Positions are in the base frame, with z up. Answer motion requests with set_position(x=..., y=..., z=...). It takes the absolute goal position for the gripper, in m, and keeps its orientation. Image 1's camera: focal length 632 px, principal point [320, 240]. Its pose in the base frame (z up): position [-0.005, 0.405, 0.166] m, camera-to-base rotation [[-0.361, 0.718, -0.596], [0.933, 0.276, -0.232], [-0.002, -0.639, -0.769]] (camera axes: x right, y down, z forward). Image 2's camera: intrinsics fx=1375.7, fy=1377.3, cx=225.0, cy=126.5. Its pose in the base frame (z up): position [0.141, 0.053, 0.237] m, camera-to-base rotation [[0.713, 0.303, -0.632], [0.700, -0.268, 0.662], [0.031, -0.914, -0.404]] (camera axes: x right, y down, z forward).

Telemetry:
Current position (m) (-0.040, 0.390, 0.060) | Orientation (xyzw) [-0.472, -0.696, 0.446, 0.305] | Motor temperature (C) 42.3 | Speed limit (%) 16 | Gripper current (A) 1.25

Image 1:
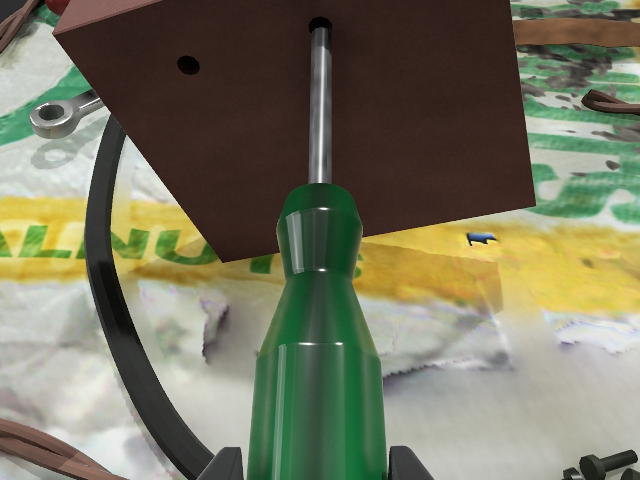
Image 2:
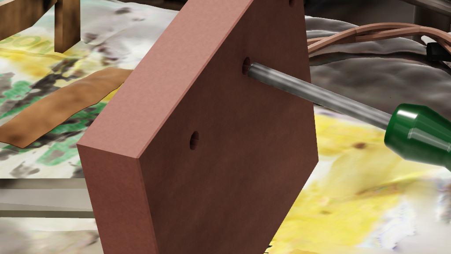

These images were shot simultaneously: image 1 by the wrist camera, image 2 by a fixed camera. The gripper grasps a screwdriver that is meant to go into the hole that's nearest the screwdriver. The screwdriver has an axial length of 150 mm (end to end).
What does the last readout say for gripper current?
1.25 A
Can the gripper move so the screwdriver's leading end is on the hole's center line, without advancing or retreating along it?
set_position(x=-0.040, y=0.390, z=0.061)
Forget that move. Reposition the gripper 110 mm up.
set_position(x=-0.040, y=0.390, z=0.170)
